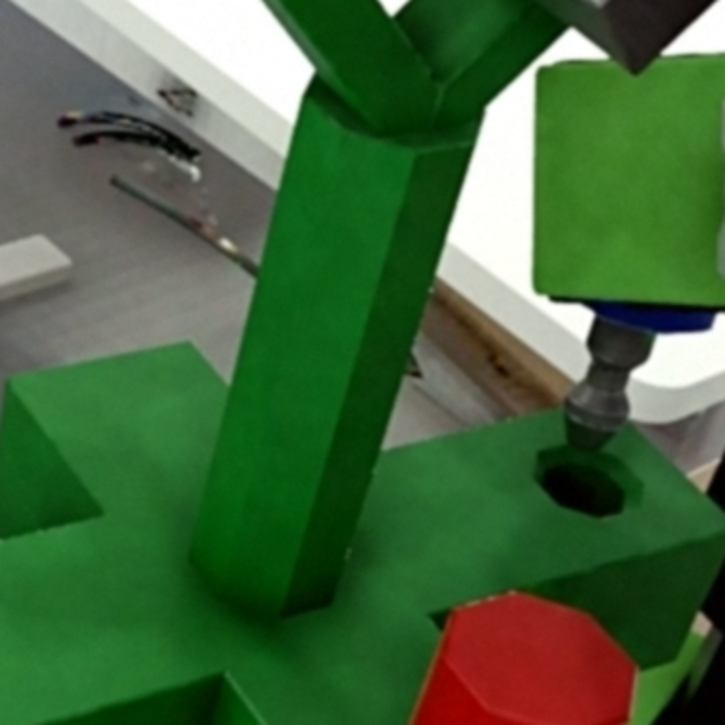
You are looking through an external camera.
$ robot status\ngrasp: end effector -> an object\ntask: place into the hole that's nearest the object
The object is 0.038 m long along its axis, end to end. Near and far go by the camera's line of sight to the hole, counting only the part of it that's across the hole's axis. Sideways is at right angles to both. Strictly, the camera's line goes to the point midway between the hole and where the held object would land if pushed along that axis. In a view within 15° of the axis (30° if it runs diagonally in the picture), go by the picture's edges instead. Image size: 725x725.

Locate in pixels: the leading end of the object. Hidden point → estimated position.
[582, 446]

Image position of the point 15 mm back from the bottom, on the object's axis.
[627, 321]

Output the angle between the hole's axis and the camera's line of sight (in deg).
54°

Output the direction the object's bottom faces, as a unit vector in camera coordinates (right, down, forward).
[-0.19, 0.86, 0.47]

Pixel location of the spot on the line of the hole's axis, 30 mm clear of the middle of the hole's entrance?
[680, 251]

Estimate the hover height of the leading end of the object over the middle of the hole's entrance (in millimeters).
2.6 mm

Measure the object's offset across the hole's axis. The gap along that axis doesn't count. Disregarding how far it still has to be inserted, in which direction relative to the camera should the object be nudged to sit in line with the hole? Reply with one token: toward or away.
toward

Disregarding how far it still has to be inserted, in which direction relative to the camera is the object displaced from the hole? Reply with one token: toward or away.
away

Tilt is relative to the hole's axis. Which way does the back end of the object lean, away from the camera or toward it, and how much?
Away from the camera, 13 degrees.

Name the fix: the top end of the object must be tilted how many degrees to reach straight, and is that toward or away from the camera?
13 degrees toward the camera
